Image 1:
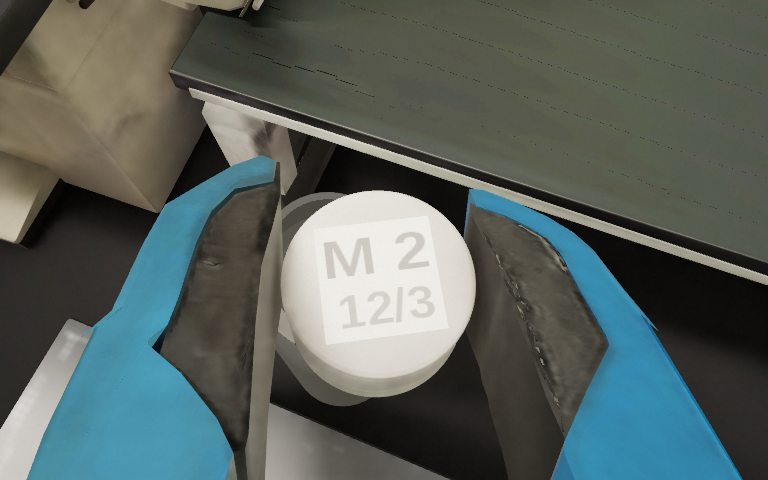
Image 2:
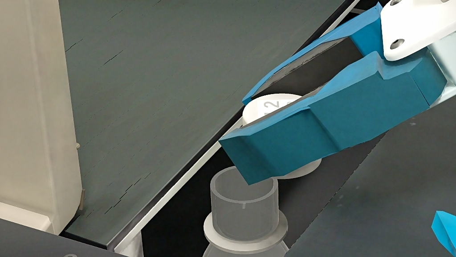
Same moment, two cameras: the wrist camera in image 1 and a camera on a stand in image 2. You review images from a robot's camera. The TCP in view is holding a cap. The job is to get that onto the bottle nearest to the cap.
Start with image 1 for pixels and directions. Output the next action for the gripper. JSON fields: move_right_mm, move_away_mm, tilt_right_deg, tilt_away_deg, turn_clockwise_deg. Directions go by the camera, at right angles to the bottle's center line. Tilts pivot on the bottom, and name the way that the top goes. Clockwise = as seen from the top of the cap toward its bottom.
{"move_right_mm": -11.5, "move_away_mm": 19.3, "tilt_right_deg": 0, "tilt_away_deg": 1, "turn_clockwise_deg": 0}
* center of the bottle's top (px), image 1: [326, 251]
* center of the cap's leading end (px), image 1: [375, 309]
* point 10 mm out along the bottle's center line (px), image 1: [324, 237]
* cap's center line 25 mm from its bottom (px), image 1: [378, 280]
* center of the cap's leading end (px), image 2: [281, 156]
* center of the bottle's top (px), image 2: [244, 183]
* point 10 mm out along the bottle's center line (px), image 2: [243, 167]
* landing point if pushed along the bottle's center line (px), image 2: [282, 171]
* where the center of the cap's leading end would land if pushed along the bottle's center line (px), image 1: [374, 318]
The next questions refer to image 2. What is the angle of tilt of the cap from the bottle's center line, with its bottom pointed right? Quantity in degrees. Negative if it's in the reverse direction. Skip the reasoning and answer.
-1
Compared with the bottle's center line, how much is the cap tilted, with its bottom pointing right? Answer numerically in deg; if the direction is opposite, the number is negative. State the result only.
-1
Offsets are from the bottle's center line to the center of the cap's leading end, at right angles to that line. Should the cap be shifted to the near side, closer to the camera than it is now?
Yes
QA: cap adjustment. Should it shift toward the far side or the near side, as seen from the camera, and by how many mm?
Near side, 10.4 mm
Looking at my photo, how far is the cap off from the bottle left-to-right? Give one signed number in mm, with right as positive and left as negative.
+19.9 mm
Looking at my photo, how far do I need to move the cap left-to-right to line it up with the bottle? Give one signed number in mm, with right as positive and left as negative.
-19.9 mm
